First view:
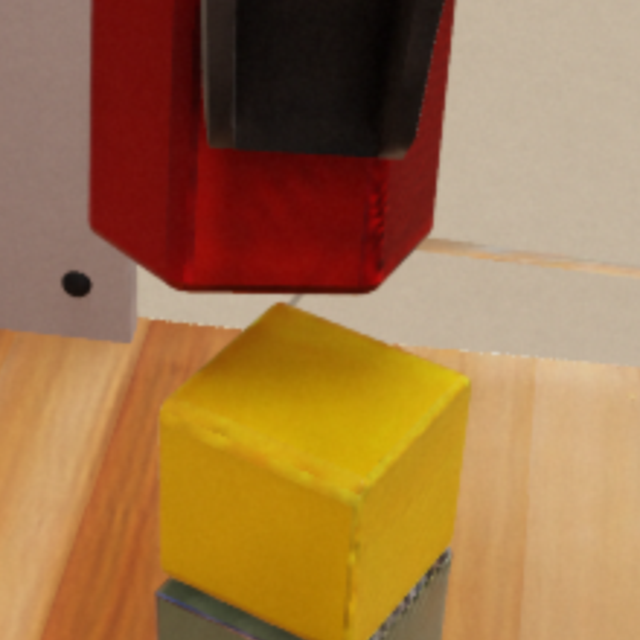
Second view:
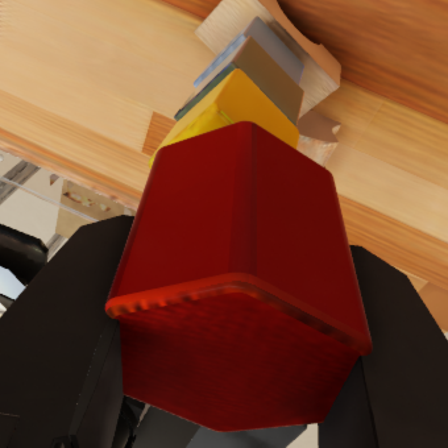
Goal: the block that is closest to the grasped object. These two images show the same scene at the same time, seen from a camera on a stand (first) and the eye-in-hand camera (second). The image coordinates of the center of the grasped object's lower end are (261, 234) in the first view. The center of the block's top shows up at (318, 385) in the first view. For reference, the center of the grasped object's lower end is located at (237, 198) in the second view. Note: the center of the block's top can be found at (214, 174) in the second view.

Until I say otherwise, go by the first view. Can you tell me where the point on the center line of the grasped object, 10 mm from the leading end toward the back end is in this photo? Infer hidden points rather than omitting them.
(266, 157)
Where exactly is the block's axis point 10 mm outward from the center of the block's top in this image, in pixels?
(321, 320)
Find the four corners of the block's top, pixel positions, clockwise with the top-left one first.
(155, 401), (278, 293), (475, 371), (363, 490)
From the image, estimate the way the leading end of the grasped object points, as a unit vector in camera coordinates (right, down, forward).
[-0.07, 0.88, 0.47]
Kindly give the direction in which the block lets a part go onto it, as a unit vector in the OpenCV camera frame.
[-0.05, 0.78, 0.63]
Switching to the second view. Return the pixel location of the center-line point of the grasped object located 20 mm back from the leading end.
(233, 266)
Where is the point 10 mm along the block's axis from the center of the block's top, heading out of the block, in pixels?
(204, 195)
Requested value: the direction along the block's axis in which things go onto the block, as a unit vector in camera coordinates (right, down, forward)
[0.28, -0.51, 0.81]
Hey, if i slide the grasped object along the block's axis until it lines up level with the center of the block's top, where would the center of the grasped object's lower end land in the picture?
(251, 161)
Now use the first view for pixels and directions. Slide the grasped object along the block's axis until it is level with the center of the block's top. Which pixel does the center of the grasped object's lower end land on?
(258, 343)
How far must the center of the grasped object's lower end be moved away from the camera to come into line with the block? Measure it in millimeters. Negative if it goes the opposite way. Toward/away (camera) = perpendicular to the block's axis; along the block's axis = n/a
-8.2
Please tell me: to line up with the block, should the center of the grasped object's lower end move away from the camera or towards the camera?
towards
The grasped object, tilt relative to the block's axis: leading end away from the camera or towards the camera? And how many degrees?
11 deg towards
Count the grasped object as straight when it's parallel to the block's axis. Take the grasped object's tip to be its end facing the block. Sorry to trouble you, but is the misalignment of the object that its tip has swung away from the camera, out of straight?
No
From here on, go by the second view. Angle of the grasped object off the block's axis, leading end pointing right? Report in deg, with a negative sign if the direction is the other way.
-11
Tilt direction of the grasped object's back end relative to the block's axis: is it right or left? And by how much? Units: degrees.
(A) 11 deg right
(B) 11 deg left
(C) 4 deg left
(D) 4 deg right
A
